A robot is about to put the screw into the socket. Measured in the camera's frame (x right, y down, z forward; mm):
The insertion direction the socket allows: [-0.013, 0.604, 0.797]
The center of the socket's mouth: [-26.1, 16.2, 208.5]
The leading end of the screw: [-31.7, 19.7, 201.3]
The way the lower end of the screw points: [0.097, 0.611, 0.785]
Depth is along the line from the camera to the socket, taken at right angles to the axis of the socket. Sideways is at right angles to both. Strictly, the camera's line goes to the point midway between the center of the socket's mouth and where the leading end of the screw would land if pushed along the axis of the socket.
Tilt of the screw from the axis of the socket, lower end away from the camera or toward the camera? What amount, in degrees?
toward, 2.2 degrees
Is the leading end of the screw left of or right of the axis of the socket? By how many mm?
left, 7.1 mm
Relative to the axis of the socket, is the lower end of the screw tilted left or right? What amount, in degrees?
right, 5.9 degrees
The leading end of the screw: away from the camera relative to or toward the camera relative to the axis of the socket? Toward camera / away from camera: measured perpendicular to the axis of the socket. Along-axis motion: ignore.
toward
